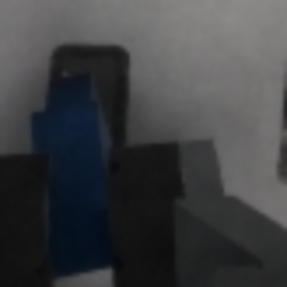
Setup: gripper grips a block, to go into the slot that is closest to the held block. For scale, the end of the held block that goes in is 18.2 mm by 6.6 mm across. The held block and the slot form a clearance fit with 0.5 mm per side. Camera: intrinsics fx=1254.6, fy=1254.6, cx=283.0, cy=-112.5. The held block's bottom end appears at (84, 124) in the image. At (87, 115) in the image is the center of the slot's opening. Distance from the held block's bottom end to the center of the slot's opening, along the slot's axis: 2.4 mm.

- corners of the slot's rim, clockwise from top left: (63, 57), (115, 58), (111, 170), (61, 170)
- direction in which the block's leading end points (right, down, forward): [-0.13, -0.42, 0.90]
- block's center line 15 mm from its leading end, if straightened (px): (79, 178)
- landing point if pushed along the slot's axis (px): (84, 116)

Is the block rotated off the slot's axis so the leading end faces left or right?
left

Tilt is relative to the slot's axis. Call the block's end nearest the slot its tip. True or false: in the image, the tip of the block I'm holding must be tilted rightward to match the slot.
True

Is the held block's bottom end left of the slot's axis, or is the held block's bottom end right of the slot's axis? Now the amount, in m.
0.000 m

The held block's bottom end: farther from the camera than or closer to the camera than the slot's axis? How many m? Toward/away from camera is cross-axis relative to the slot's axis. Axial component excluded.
0.000 m

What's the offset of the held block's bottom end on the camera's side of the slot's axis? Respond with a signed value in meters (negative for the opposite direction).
0.000

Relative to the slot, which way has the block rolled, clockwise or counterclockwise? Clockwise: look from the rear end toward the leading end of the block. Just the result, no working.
counterclockwise

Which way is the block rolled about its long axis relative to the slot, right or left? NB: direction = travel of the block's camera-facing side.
left

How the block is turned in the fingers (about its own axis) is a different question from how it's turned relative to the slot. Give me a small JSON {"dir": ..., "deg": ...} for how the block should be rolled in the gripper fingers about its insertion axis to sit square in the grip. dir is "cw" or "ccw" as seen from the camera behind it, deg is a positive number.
{"dir": "cw", "deg": 10}

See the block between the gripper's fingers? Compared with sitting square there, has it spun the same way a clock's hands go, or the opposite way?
It has spun the opposite way to a clock's hands, by 10°.

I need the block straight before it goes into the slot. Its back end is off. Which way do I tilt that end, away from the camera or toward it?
Toward the camera.
